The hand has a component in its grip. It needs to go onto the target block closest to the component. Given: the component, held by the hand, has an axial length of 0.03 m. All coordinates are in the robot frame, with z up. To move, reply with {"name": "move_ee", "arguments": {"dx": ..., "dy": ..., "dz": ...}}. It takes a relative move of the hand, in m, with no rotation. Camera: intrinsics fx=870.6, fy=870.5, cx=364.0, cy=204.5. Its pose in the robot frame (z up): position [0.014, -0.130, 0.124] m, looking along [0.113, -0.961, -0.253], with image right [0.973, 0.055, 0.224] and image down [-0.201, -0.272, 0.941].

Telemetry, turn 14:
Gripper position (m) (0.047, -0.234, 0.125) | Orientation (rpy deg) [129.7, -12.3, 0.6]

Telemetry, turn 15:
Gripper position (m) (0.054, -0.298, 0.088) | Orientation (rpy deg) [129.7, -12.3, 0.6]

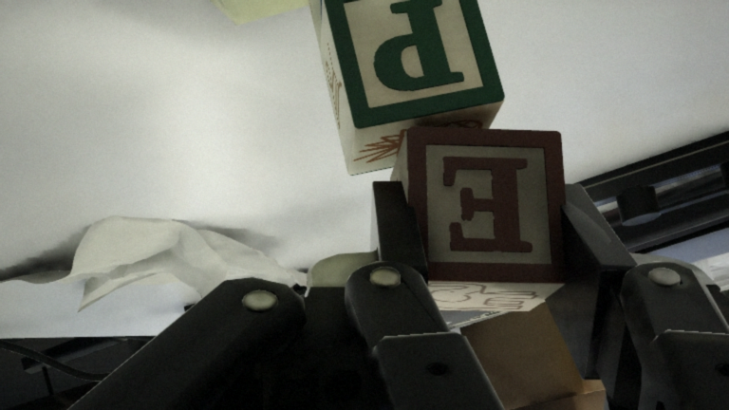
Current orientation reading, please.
[129.7, -12.3, 0.6]
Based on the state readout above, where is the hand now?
(0.054, -0.298, 0.088)
